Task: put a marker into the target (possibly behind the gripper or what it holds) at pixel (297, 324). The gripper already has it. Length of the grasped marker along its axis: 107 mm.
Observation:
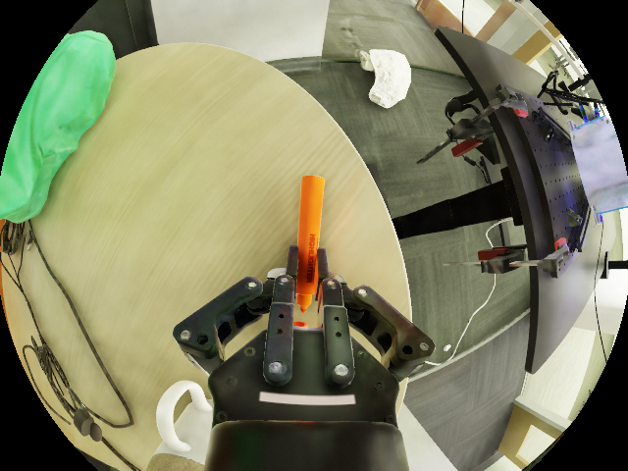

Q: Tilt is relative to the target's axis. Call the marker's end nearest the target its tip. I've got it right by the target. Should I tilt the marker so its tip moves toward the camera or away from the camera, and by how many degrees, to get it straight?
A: Tip toward the camera, 4.9°

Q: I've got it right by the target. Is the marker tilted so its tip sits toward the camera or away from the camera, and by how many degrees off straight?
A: Tip away from the camera, 4.9°

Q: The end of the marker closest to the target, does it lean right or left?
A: It leans left.

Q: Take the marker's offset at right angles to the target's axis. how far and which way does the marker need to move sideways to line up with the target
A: 5 mm left

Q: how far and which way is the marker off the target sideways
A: 5 mm right
